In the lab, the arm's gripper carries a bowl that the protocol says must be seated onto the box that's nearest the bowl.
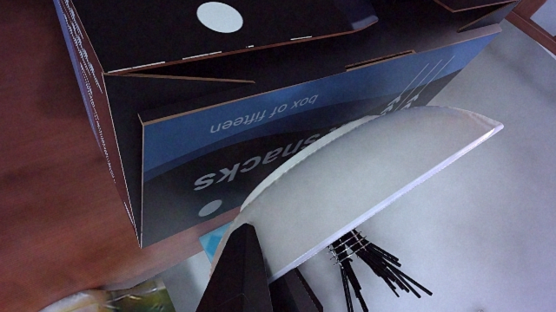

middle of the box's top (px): (330, 135)
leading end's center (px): (313, 170)
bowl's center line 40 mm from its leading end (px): (353, 228)
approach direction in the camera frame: [-0.51, -0.80, 0.32]
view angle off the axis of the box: 74°
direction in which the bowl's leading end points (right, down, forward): [-0.53, -0.79, 0.30]
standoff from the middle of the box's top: 11.1 mm
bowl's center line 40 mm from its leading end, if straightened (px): (352, 228)
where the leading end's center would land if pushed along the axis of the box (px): (303, 155)

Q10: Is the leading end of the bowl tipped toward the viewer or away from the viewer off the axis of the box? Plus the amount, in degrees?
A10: toward, 1°

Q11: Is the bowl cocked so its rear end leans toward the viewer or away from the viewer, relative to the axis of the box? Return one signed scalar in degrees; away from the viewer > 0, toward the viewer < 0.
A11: 1

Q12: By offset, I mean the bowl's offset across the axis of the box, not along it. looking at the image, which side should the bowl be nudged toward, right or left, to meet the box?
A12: right

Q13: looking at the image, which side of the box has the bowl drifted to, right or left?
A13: left

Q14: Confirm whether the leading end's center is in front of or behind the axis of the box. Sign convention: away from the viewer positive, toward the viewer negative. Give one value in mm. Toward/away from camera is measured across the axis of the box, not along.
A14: 1.8

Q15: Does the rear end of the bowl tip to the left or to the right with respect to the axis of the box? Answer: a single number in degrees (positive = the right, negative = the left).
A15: 1
